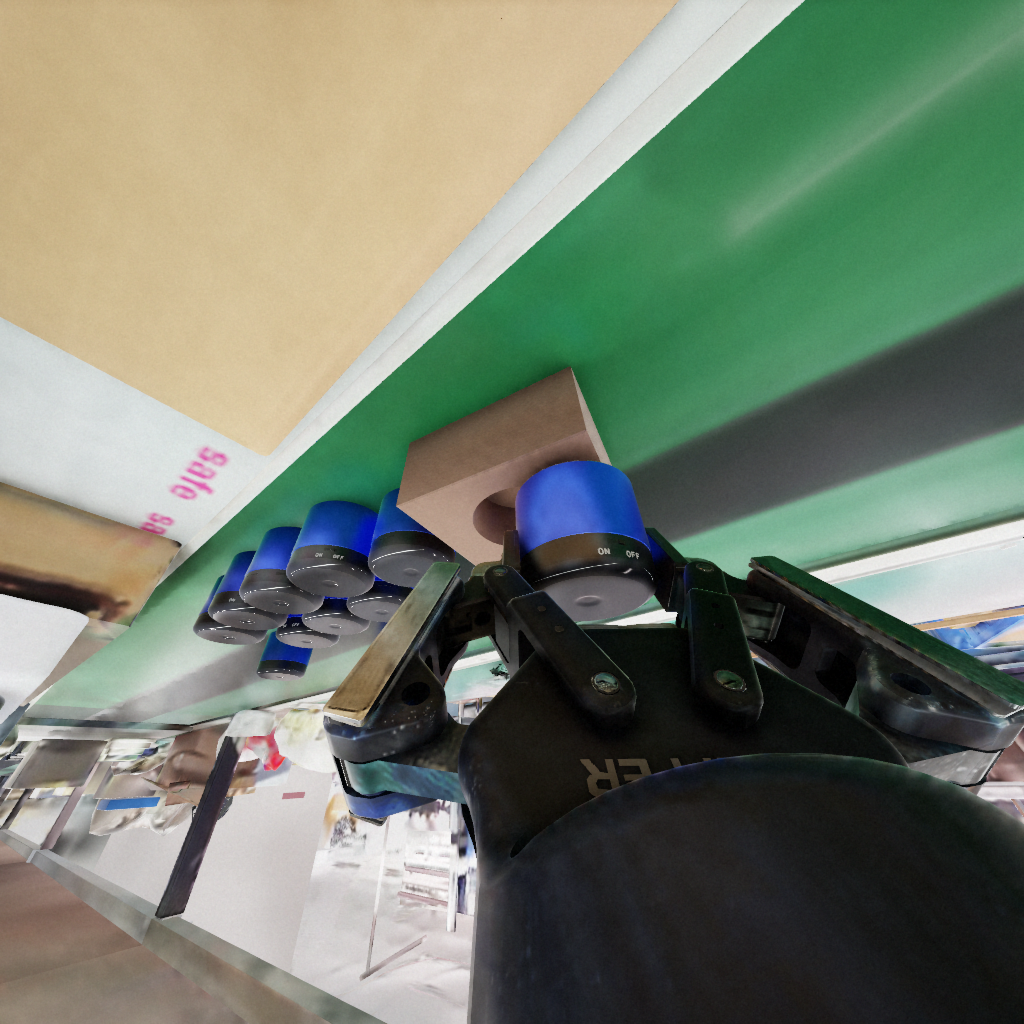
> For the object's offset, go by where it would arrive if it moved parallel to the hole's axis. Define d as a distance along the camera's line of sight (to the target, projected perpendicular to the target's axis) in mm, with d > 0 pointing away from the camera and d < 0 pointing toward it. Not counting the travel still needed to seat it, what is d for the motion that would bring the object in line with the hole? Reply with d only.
19.9
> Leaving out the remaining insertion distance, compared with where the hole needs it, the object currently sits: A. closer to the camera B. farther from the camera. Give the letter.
A
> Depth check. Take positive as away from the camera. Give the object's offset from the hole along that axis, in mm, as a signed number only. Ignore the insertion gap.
-19.9
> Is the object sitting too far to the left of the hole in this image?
No
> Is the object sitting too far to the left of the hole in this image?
No
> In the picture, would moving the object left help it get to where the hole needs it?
Yes
